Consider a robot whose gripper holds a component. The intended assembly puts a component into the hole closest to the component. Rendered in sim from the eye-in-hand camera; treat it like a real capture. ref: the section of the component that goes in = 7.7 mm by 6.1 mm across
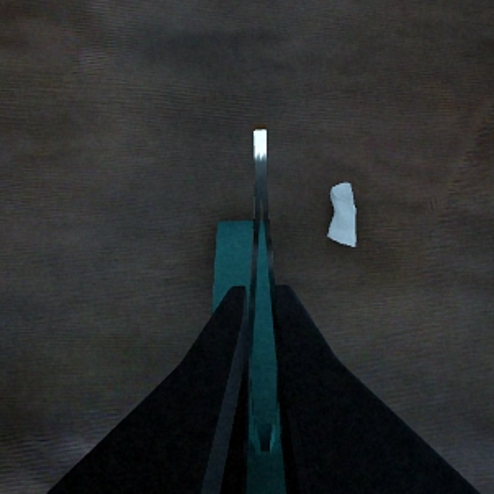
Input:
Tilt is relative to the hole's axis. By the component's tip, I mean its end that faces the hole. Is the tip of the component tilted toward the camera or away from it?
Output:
away
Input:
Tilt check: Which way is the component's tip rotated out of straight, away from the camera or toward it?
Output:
The tip is rotated 7° away from the camera.
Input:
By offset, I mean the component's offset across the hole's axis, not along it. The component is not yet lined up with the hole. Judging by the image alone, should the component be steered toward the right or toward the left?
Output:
Toward the left
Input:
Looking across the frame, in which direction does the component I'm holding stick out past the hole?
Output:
To the right.
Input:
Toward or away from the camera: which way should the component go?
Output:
Away from the camera
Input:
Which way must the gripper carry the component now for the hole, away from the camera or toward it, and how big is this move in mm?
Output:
Away from the camera, 10.5 mm.
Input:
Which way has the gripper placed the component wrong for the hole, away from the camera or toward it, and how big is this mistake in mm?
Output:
Toward the camera, 10.5 mm.
